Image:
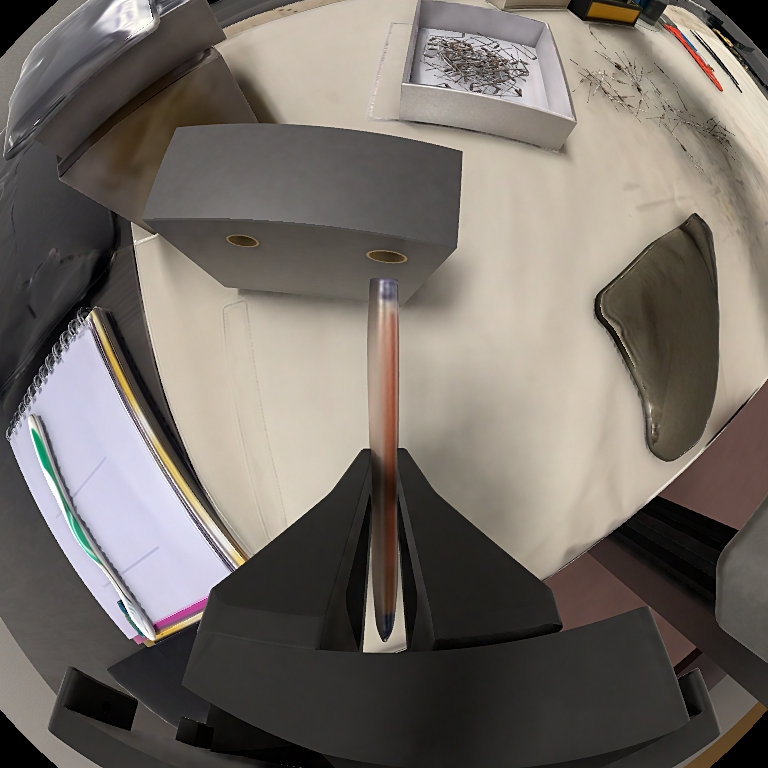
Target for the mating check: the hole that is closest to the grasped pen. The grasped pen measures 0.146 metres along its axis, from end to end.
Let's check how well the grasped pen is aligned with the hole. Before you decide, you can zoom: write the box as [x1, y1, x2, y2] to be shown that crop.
[300, 210, 490, 400]
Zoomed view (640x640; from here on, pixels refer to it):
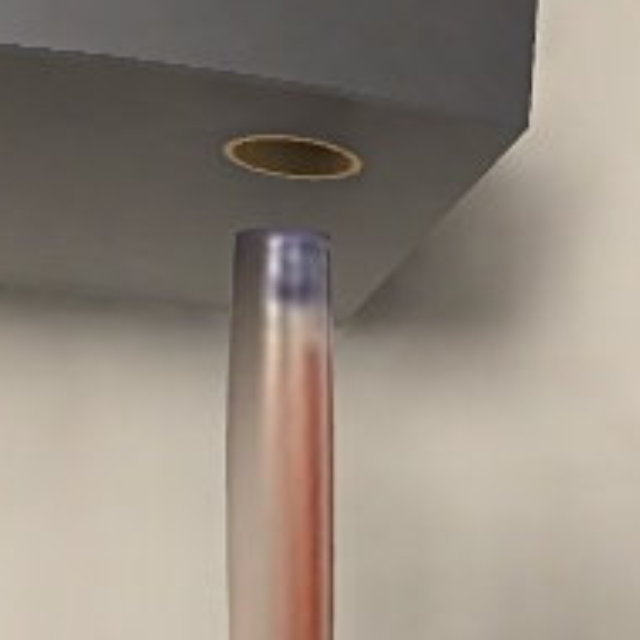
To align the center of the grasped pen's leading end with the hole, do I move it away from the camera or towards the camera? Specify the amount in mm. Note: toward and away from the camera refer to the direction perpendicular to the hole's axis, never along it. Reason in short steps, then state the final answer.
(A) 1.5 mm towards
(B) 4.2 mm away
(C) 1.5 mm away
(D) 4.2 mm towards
Leading end at [281, 235], hole at [292, 158]
Gap along the axis ≈ 7.5 mm
Pushed straight in, it lands at [291, 163]
Its miss has a component of 5.4 px away from the camera
Scale that way ≈ 3.51 px/mm
Offset = 5.4 / 3.51 = 1.5 mm
=> A
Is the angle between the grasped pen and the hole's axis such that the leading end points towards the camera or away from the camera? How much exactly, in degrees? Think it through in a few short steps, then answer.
If it were straight, the grasped pen would be seen about 73° from end-on
It's seen about 78° from end-on
Its tail end leans 78 - 73 = 5° away from the camera, so its leading end points towards the camera
=> towards, 5°
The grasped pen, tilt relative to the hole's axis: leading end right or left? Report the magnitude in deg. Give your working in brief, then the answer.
Leading end at [281, 235]
30 mm back along its center line: [282, 546]
If it were straight, that would be at [242, 545]
The difference has a component of 40.5 px right
At about 10.6 px/mm, that's 40.5 / 10.6 = 3.8 mm
Its tail end leans asin(3.8 / 30) = 7° that way, so its leading end points left
=> left, 7°
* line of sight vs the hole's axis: 70°
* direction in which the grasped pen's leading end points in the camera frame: [0.00, -1.00, -0.09]
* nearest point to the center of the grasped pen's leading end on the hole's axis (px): [282, 231]
